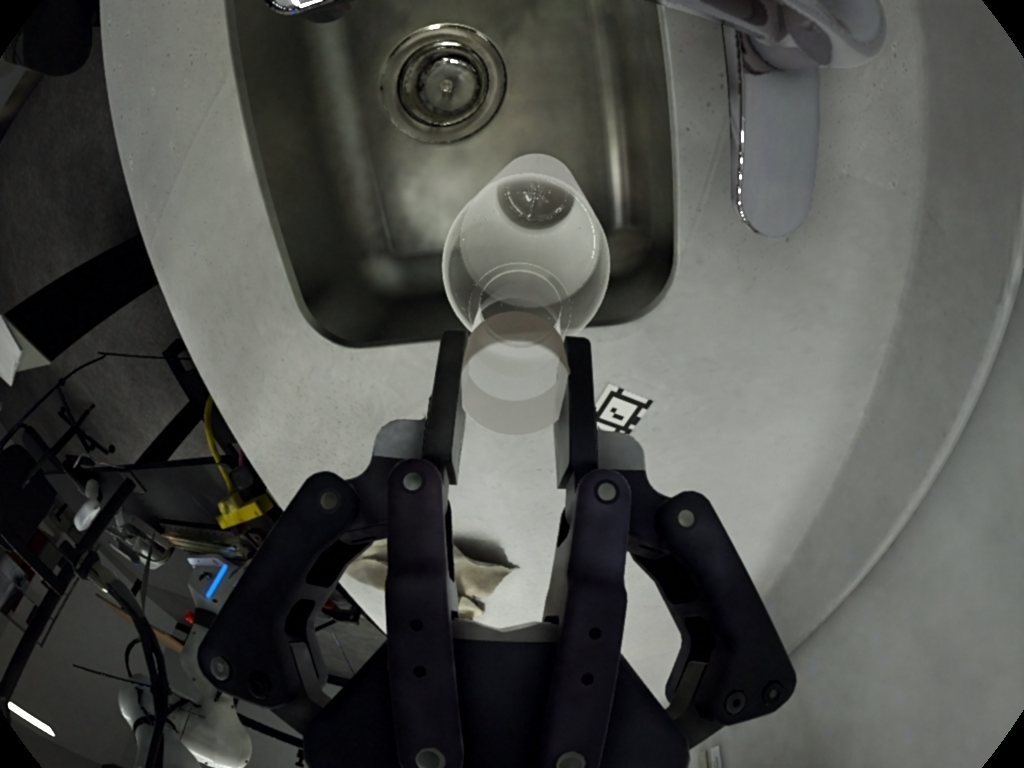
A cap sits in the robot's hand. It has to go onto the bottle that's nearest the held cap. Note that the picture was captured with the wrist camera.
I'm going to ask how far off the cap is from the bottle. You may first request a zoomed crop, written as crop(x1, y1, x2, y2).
crop(410, 220, 650, 460)
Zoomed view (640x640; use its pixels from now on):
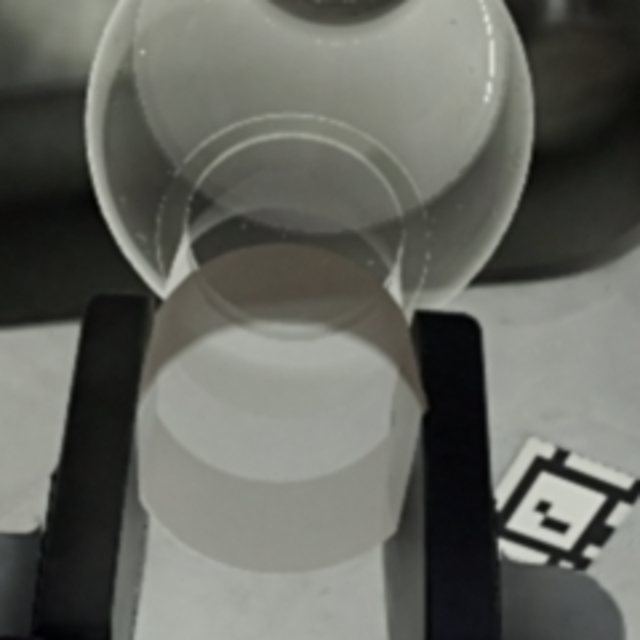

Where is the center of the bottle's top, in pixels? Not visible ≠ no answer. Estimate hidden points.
(291,249)

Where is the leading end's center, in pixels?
(280,369)

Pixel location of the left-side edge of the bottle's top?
(155,231)

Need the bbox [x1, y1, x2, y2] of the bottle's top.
[155, 118, 429, 368]

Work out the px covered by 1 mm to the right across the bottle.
8.3

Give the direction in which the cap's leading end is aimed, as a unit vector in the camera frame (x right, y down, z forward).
[0.00, -0.53, 0.85]

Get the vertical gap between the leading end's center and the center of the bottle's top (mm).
18.4

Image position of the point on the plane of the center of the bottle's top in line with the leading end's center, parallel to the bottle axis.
(290,292)

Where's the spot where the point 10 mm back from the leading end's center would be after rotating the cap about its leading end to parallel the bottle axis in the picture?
(273,420)

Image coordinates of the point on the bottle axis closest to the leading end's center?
(281,322)

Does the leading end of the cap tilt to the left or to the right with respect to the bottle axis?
left

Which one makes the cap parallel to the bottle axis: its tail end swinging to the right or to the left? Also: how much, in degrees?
4° left

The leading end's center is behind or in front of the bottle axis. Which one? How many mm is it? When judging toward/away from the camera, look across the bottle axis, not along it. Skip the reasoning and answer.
5.8 mm behind

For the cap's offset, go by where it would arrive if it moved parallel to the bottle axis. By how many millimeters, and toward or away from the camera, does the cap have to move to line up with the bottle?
5.8 mm toward the camera.

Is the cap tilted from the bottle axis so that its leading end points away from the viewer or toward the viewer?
away
